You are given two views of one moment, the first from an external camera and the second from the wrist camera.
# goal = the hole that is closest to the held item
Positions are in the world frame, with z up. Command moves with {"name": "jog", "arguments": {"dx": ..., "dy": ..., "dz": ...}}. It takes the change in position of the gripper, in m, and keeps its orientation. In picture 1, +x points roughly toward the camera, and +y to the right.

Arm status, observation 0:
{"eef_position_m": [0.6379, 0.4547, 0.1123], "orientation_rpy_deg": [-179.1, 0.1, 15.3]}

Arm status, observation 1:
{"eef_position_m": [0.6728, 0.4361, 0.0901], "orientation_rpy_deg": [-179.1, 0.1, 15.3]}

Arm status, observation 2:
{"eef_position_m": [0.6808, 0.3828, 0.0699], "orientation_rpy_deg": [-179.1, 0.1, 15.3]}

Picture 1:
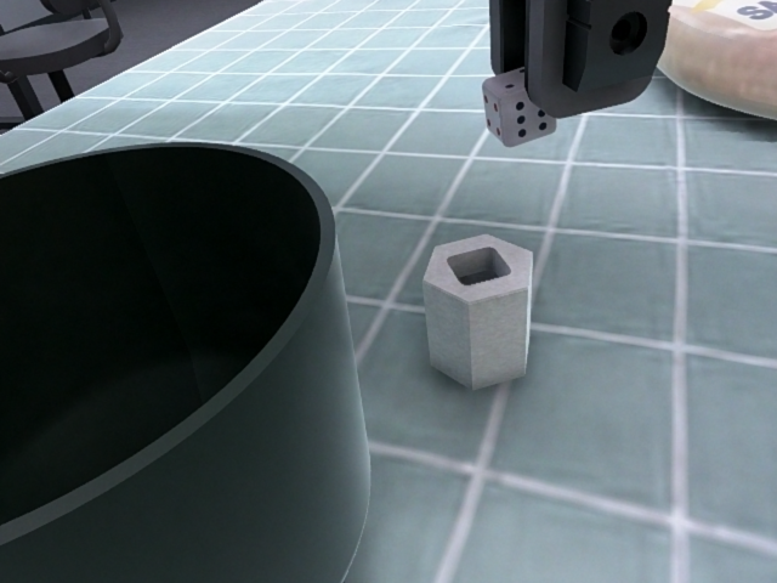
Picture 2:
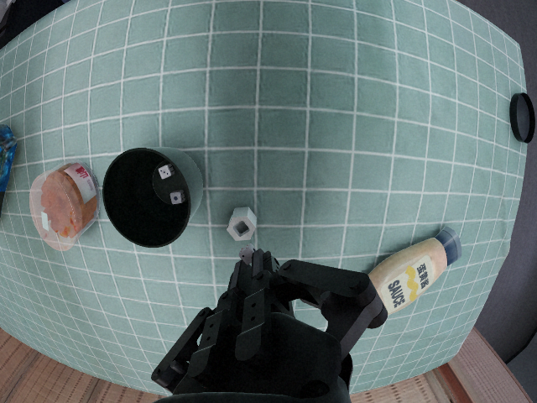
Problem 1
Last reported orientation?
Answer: [-179.1, 0.1, 15.3]
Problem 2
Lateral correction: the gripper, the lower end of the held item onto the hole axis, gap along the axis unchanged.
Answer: {"name": "jog", "arguments": {"dx": 0.0053, "dy": -0.0100, "dz": 0.0000}}
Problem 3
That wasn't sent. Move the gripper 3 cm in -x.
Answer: {"name": "jog", "arguments": {"dx": -0.0300, "dy": 0.0000, "dz": 0.0000}}
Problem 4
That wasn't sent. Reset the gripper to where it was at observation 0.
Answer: {"name": "jog", "arguments": {"dx": -0.0429, "dy": 0.0719, "dz": 0.0424}}
